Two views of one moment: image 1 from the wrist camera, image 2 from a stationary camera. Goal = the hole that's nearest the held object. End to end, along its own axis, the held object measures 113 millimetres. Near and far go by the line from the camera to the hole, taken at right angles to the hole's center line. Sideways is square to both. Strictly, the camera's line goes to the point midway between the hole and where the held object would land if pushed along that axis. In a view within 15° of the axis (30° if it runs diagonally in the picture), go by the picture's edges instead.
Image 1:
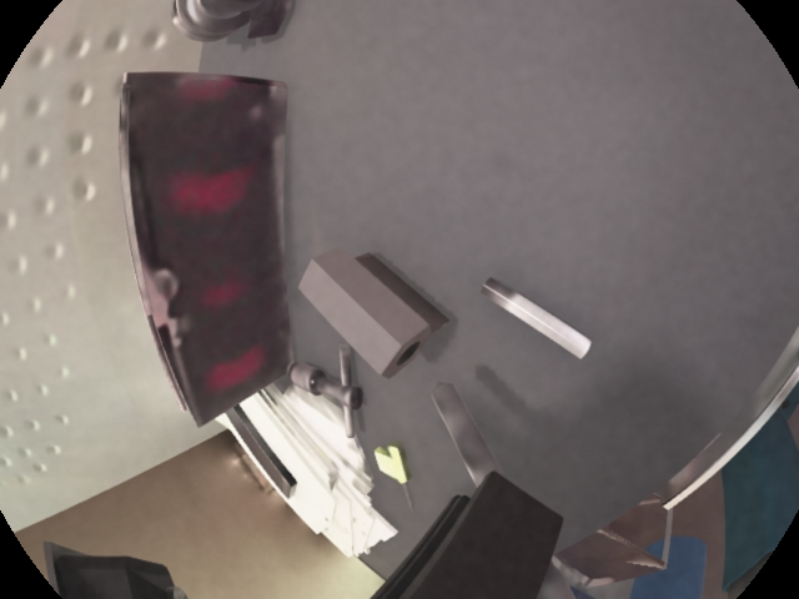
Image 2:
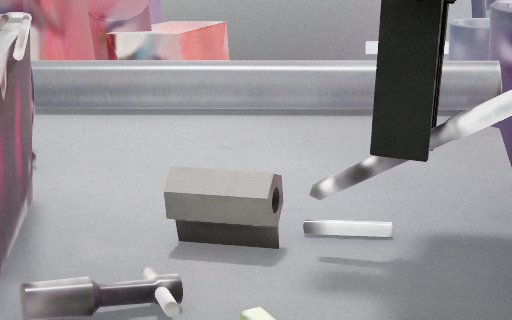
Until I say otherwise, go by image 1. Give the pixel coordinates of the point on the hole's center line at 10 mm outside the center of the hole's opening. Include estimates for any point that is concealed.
[429, 373]

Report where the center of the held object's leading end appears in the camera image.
[438, 382]

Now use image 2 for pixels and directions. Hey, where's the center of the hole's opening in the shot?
[275, 200]

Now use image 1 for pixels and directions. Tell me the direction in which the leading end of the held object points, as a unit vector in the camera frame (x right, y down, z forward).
[-0.35, -0.64, 0.69]

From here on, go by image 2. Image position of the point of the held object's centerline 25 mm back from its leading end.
[361, 171]

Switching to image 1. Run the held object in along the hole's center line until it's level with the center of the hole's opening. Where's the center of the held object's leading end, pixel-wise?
[406, 352]

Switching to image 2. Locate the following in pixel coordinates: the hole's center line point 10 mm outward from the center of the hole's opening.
[298, 201]

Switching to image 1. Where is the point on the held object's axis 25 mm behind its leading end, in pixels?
[474, 450]

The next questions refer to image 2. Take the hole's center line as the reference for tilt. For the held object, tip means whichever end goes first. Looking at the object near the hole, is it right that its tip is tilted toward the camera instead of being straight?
No

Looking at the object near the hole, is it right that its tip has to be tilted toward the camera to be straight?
Yes

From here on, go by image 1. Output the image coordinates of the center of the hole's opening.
[408, 353]

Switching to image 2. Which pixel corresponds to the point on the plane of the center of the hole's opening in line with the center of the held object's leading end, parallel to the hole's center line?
[277, 193]

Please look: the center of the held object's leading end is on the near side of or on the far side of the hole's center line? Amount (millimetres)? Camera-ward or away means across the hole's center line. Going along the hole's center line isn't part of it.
2 mm to the far side

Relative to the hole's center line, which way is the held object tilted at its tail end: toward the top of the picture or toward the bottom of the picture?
up

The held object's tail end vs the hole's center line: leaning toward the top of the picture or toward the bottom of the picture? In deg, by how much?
27 deg up

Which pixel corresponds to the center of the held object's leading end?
[309, 195]
